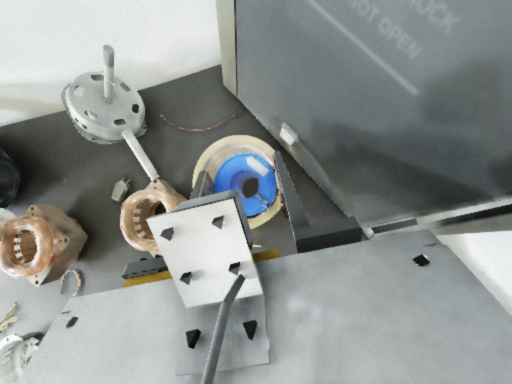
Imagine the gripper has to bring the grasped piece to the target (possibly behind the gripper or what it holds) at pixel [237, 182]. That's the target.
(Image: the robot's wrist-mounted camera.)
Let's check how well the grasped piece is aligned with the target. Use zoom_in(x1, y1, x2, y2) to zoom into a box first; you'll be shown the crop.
zoom_in(150, 80, 350, 280)
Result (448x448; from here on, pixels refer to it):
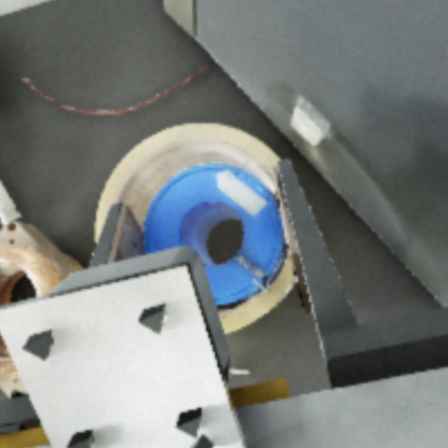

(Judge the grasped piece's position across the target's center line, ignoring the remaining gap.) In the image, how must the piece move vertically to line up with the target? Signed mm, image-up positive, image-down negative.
+7 mm

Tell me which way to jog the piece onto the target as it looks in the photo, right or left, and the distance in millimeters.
Left, 17 millimeters

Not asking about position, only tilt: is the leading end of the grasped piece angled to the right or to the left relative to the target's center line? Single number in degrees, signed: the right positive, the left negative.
-0.9

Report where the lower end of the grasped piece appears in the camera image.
(231, 244)

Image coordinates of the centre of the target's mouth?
(195, 228)

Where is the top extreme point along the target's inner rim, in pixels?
(196, 141)

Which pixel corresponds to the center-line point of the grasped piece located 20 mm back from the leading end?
(223, 240)

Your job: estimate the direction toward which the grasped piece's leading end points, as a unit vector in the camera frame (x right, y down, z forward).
[0.15, 0.07, 0.99]

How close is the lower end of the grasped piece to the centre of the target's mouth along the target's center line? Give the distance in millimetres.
Unclear at this size: probably 0 to 17 mm. A closer look would settle it.

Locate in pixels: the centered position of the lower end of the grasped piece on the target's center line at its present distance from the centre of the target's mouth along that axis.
(195, 228)

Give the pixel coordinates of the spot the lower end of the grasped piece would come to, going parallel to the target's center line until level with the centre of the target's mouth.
(232, 244)
